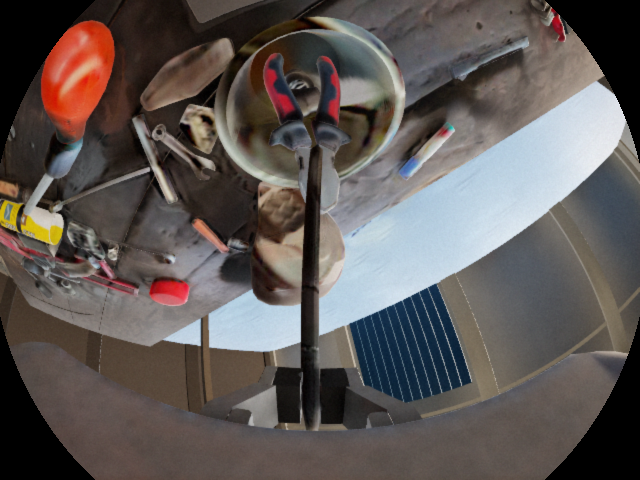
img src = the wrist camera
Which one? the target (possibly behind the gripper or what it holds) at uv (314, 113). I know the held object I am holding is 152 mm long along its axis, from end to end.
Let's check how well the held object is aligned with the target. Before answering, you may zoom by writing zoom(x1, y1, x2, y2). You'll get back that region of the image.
zoom(120, 0, 440, 320)
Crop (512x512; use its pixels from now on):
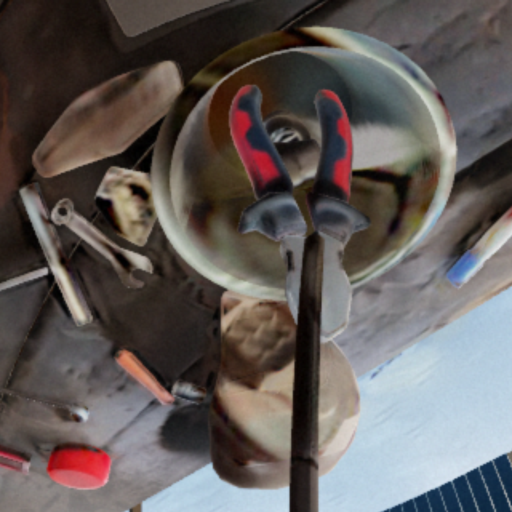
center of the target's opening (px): x=311, y=182
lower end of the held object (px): x=314, y=241
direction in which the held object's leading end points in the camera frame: [0.01, -0.92, 0.40]
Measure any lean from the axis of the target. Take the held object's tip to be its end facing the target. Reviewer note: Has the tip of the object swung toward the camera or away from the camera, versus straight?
The tip has swung 9° toward the camera.
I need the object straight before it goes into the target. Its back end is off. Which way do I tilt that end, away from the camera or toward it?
Toward the camera.
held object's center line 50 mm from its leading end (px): x=311, y=360
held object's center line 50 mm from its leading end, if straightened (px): x=346, y=336
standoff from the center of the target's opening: 4.0 mm
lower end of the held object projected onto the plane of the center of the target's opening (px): x=312, y=236
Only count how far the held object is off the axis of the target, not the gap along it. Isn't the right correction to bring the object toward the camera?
Yes
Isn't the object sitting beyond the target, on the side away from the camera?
Yes
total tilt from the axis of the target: 17°
